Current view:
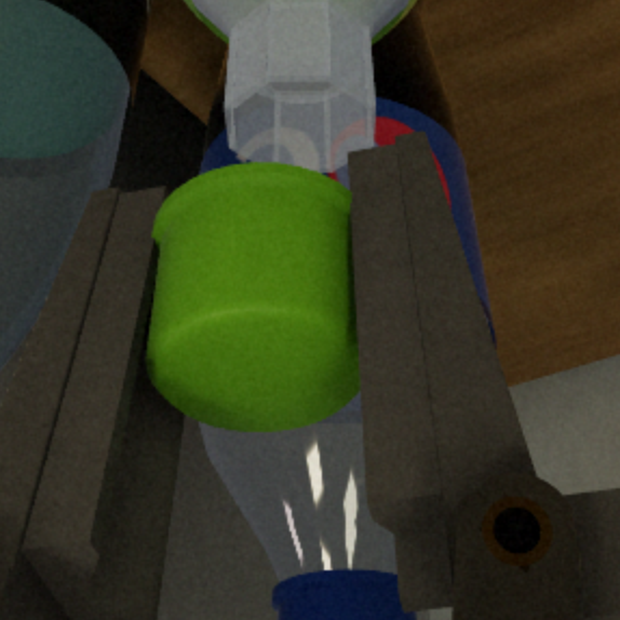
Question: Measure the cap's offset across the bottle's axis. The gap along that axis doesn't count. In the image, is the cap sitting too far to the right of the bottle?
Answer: No

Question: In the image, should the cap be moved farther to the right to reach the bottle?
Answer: Yes

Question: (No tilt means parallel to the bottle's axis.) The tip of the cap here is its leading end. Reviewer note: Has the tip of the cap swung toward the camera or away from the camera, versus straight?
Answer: The tip has swung 5° away from the camera.

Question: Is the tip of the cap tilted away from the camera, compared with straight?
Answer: Yes
